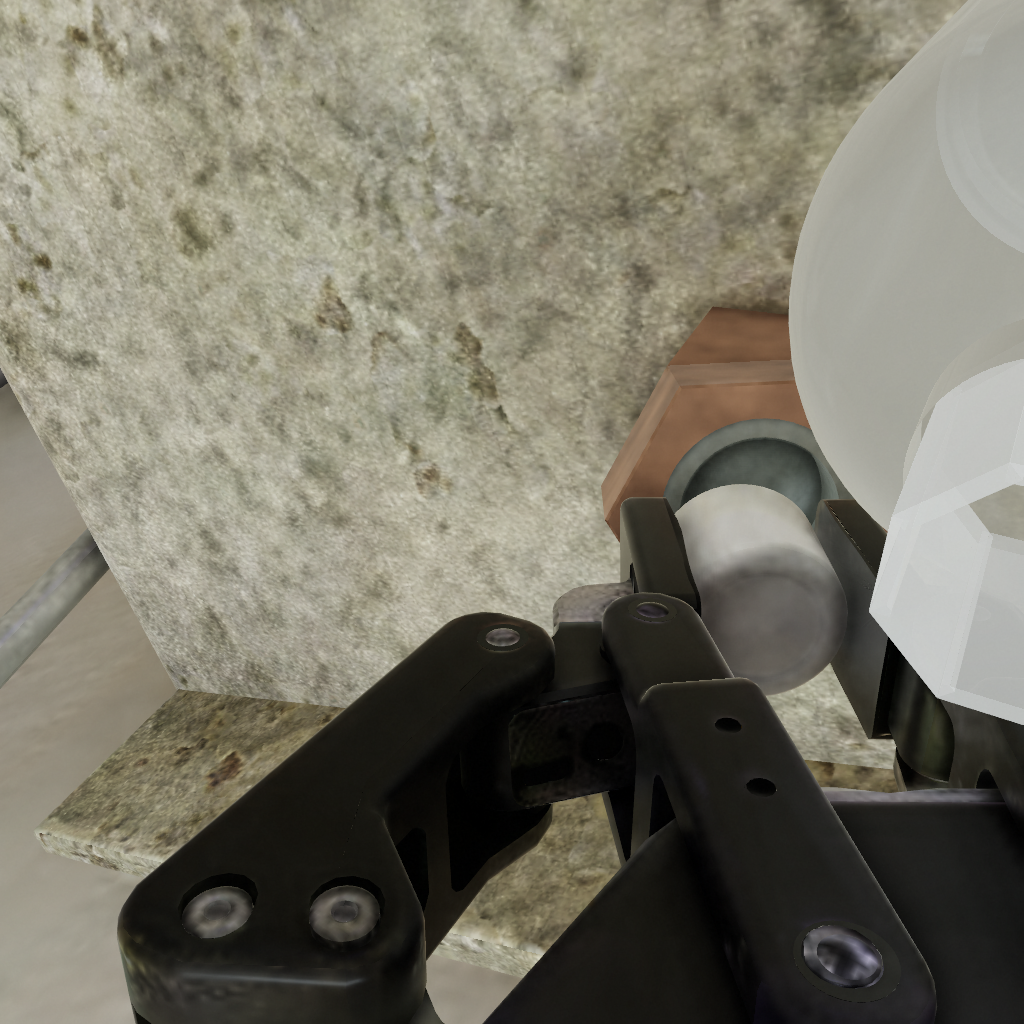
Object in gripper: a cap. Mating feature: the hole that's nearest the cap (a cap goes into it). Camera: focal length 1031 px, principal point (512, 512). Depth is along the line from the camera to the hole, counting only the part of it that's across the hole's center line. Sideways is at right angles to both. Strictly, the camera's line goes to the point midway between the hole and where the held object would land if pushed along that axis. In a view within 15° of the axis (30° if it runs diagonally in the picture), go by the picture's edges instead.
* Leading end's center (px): (735, 556)
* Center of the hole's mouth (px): (759, 514)
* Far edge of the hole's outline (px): (794, 580)
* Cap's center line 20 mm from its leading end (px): (756, 614)
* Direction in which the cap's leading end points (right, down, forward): [0.04, -0.39, 0.92]
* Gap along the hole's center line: 23.4 mm
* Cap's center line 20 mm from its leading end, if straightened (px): (756, 600)
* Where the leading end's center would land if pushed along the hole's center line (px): (716, 516)
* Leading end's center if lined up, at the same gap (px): (783, 554)
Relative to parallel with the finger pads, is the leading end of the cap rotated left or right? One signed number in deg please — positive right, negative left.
1.6
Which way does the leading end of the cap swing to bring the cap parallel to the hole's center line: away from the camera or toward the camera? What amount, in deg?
Away, 6.0°
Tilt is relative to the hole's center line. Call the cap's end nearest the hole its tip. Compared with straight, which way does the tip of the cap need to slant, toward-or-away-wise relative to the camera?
Away from the camera
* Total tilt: 6.6°
